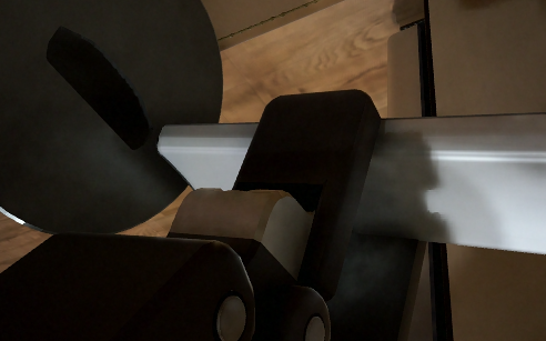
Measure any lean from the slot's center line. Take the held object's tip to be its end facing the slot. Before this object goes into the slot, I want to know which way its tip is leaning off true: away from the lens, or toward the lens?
Toward the lens
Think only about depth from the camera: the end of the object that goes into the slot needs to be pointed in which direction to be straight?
Away from the camera
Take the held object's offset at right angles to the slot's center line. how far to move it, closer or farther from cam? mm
closer, 24.0 mm
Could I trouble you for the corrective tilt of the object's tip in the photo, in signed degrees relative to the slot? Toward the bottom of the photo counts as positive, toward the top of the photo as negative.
-8.3°
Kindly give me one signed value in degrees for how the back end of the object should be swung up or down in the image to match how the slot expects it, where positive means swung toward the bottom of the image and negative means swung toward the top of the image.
+8.3°
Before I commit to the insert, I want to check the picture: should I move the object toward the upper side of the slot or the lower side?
Move it toward the upper side in the picture.
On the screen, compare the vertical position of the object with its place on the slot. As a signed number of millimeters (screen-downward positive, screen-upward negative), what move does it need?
-15.7 mm
